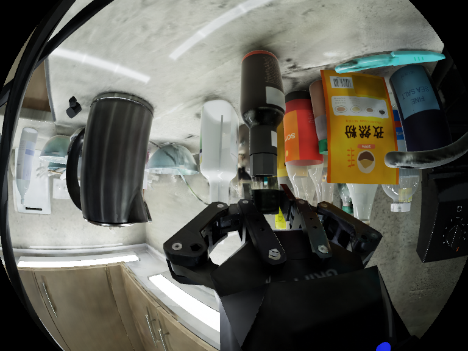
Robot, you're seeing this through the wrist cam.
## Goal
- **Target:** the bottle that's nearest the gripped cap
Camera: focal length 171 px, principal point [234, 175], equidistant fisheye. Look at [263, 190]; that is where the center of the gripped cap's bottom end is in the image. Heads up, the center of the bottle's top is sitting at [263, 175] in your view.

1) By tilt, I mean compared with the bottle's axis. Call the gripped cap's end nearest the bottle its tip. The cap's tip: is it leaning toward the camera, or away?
away

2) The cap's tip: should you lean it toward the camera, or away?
toward
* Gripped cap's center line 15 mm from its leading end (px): [263, 205]
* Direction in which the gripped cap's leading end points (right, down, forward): [0.01, -0.98, 0.18]
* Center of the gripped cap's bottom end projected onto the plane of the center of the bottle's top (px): [263, 175]
